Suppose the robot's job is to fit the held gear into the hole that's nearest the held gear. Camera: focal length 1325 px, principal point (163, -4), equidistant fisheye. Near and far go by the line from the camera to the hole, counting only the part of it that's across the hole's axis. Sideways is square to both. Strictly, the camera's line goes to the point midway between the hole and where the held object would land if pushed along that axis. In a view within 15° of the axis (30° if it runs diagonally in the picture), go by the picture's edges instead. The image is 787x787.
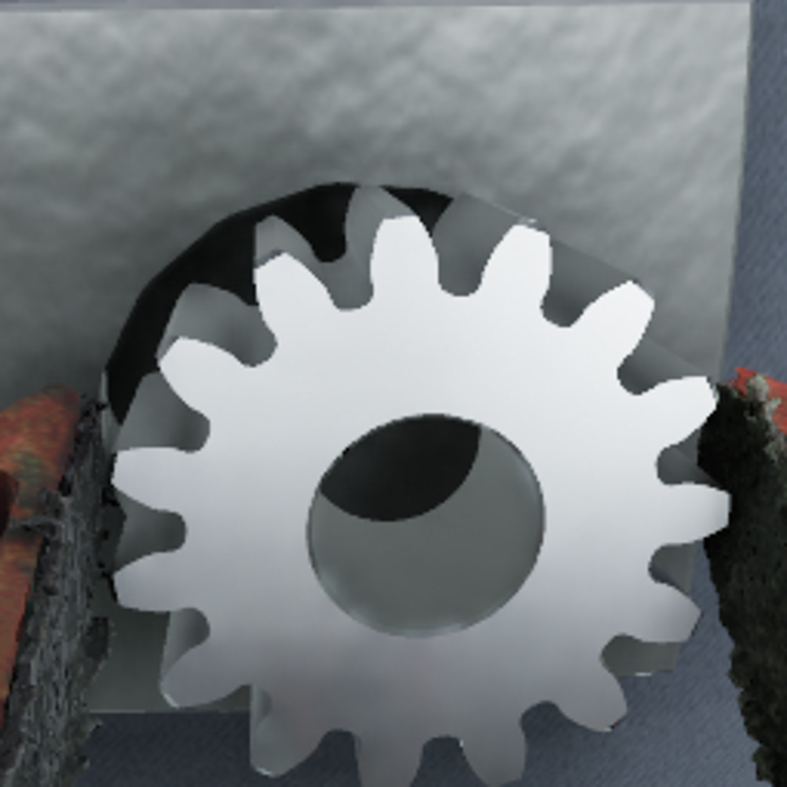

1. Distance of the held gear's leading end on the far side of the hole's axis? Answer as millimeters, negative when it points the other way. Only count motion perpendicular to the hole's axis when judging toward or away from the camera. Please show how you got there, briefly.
Leading end at (390, 435), hole at (348, 420)
Gap along the axis ≈ 5.8 mm
Pushed straight in, it lands at (378, 406)
Its miss has a component of 1.7 px towards the camera
Scale that way ≈ 10.03 px/mm
Offset = 1.7 / 10.03 = 0.2 mm
=> -0.2
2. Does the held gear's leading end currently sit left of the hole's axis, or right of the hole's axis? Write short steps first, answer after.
Leading end at (390, 435), hole at (348, 420)
Gap along the axis ≈ 5.8 mm
Pushed straight in, it lands at (378, 406)
Its miss has a component of 33.4 px right
Scale that way ≈ 11.47 px/mm
Offset = 33.4 / 11.47 = 2.9 mm
=> right
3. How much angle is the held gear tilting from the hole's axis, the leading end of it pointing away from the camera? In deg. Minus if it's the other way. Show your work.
If it were straight, the held gear would be seen about 28° from end-on
It's seen about 16° from end-on
Its rear end leans 28 - 16 = 12° towards the camera, so its leading end points away from the camera
=> +12
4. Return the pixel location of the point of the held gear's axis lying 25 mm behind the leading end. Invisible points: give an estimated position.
(427, 528)
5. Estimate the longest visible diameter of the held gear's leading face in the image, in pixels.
500 px
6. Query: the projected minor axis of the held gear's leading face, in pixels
471 px
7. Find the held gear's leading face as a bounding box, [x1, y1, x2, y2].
[139, 185, 635, 662]
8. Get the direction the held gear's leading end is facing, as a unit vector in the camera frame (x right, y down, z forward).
[0.07, 0.08, 0.99]
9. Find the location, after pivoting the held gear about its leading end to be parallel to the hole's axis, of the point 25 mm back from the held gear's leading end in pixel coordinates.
(454, 593)
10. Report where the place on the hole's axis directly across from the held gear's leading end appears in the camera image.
(358, 449)
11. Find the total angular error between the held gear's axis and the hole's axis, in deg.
12°
